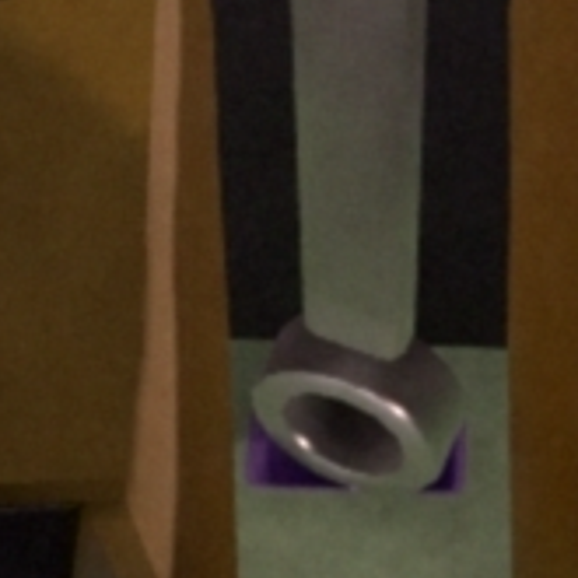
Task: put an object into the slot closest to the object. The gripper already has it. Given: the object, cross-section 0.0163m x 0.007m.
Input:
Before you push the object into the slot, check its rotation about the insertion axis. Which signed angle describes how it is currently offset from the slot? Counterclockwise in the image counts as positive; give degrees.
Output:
-20°
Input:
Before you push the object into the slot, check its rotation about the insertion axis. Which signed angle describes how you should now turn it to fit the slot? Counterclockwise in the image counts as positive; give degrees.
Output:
+20°
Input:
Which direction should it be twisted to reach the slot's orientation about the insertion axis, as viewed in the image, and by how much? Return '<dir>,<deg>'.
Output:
counterclockwise,20
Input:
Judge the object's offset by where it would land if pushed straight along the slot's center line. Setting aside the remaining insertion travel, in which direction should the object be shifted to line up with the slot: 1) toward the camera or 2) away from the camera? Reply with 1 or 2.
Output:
2
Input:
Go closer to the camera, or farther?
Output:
Farther.
